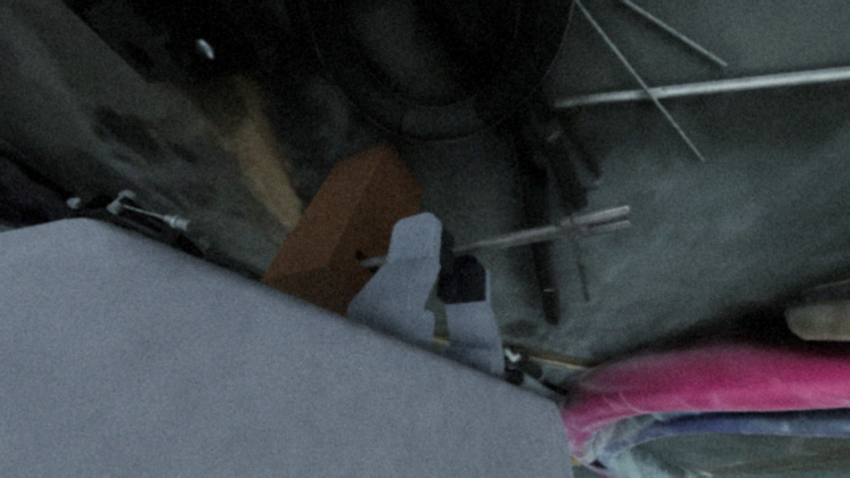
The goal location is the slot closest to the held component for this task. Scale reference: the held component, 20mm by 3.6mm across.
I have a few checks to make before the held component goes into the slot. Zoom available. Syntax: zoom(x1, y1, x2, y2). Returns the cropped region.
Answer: zoom(290, 170, 510, 390)
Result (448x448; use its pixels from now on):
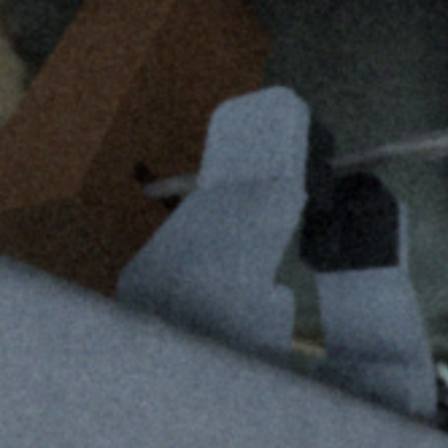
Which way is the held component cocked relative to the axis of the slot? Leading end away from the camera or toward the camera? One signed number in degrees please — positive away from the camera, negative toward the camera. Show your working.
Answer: If it were straight, the held component would be seen about 49° from end-on
It's seen about 50° from end-on
Its tail end leans 50 - 49 = 1° away from the camera, so its leading end points toward the camera
=> -1
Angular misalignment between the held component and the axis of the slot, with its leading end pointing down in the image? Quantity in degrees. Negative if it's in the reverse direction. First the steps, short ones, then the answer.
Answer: Leading end at (171,197)
50 mm back along its center line: (375,157)
If it were straight, that would be at (373,157)
The difference has a component of 0.3 px up in the image
At about 5.37 px/mm, that's 0.3 / 5.37 = 0.1 mm
Its tail end leans asin(0.1 / 50) = 0° that way
=> 0
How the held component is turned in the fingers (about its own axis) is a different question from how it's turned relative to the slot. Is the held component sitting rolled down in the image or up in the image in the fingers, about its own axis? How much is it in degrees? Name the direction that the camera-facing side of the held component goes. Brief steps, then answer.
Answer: Across its leading end, its midline runs from (171,189) to (171,205)
Square in the fingers, that would run from (172,190) to (169,204)
So it's rolled about 15° down in the image
=> 15° down
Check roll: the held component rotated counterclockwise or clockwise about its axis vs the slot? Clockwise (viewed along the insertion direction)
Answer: Counterclockwise
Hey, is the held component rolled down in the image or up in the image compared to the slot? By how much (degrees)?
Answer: 27° down
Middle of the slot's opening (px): (163,194)
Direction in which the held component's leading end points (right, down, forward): [-0.84, 0.20, 0.50]
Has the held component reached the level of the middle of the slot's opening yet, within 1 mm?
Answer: Yes
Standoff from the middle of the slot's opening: 0.7 mm
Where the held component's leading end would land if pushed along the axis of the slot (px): (169,197)
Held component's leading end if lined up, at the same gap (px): (165,194)
